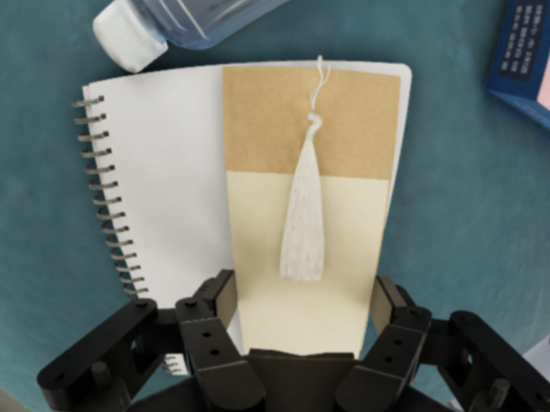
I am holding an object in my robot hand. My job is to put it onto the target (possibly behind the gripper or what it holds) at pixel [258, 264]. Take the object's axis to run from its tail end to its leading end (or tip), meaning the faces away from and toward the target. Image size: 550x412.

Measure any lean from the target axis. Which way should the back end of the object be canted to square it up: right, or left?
It should be canted right.
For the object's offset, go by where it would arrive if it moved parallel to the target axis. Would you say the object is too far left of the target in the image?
No
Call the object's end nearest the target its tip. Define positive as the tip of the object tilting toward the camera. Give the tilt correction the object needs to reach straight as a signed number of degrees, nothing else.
4.3
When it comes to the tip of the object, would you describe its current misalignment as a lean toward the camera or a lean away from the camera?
Away
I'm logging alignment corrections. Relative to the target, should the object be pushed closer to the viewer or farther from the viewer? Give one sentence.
It should be pushed closer to the viewer.
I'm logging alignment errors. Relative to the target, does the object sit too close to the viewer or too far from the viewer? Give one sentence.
It sits too far from the viewer.
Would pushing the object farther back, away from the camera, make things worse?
Yes
